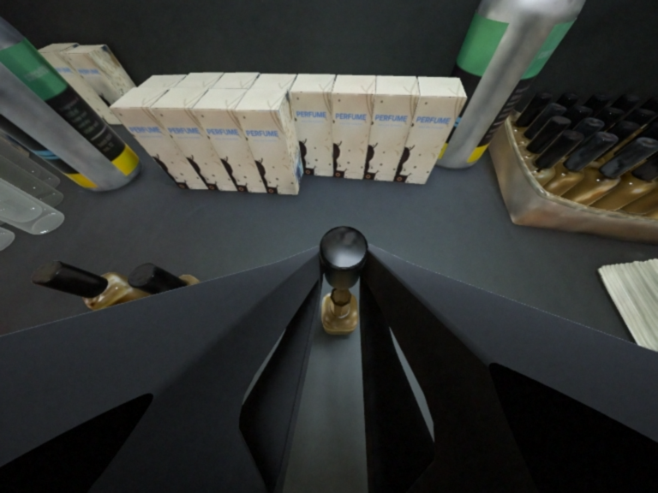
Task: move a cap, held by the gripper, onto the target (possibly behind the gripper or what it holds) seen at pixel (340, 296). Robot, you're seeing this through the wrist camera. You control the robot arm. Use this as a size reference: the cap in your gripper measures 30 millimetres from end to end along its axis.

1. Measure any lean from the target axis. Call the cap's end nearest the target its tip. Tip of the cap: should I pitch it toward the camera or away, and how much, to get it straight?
Toward, 7°
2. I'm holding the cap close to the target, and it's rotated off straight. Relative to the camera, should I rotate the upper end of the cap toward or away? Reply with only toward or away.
away
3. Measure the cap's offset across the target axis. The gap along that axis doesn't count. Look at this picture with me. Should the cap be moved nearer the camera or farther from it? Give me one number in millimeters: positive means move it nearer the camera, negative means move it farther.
+3 mm
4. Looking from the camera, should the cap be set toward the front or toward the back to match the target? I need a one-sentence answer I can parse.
It should be set toward the front.
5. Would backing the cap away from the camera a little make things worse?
Yes
